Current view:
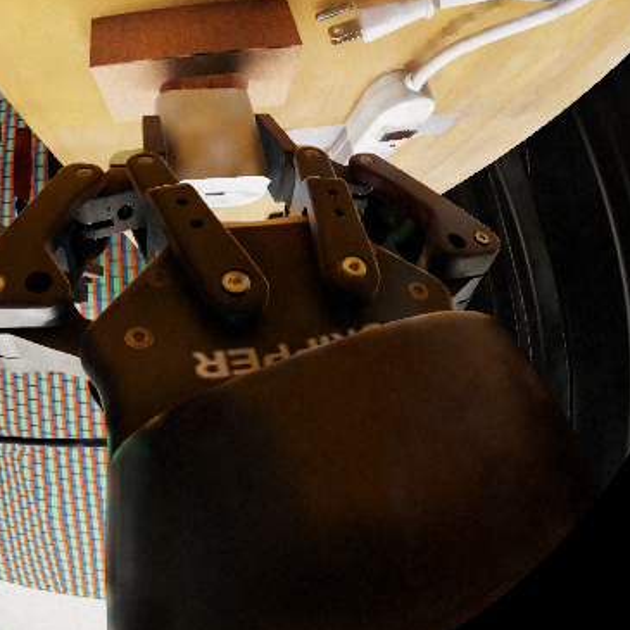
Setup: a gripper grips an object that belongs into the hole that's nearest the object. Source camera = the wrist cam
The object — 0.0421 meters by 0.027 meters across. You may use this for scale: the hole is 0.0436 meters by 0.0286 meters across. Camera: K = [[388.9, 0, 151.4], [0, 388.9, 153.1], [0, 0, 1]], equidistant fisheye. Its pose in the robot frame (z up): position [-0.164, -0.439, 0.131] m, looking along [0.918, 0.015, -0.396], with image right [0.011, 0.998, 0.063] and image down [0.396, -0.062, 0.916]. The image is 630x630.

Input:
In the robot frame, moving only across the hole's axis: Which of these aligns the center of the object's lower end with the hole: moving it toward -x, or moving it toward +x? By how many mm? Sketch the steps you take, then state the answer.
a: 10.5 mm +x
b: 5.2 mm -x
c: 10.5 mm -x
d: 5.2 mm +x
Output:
Move to the right ≈ 2.9 mm, along [-0.18, 0.98, 0.00]
Move away from the viewer ≈ 11.2 mm, along [0.98, 0.18, 0.00]
x: 2.9 × -0.18 + 11.2 × 0.98 = 10.5 mm
=> a

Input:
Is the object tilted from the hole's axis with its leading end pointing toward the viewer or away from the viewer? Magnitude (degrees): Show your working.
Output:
Leading end at (196, 80)
50 mm back along its center line: (212, 176)
If it were straight, that would be at (210, 182)
The difference has a component of 4.7 px toward the viewer
At about 0.79 px/mm, that's 4.7 / 0.79 = 5.9 mm
Its rear end leans asin(5.9 / 50) = 7° that way, so its leading end points away from the viewer
=> Away, 7°

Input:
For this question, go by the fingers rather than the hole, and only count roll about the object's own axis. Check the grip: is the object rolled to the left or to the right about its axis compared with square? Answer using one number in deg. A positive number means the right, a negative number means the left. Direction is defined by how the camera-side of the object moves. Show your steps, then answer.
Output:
Across its leading end, its midline runs from (181, 81) to (211, 80)
Square in the fingers, that would run from (181, 81) to (211, 80)
So it's rolled about 0°
=> 0

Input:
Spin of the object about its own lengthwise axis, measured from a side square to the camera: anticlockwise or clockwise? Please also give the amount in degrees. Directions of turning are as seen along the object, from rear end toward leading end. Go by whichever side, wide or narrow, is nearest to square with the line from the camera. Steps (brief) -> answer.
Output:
Across its leading end, its midline runs from (181, 81) to (211, 80)
Square to the camera, that would run from (181, 83) to (211, 78)
So it's rolled about 13° clockwise
=> Clockwise, 13°

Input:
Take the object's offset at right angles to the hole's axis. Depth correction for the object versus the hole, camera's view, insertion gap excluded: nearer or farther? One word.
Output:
farther

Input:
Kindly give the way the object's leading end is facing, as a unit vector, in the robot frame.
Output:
[0.12, -0.01, -0.99]

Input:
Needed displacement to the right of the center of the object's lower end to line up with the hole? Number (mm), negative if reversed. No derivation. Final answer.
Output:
2.9

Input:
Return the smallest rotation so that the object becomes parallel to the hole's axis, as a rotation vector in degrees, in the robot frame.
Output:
[0, 7, 0]

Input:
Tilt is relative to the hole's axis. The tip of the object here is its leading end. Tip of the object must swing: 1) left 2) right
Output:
2

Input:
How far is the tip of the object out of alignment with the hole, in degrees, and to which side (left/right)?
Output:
2 degrees, left

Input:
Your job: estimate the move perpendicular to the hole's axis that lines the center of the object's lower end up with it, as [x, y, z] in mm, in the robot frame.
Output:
[10.5, 4.8, 0.0]

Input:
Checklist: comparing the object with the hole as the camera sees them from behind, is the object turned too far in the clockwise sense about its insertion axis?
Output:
Yes

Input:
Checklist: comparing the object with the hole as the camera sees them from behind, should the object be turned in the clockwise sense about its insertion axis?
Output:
No
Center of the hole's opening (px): (204, 92)
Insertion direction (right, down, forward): [-0.06, -0.92, 0.40]

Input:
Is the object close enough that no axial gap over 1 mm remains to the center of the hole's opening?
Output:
Yes
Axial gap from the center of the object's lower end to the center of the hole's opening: 0.2 mm
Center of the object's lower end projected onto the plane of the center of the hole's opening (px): (196, 80)
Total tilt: 7°
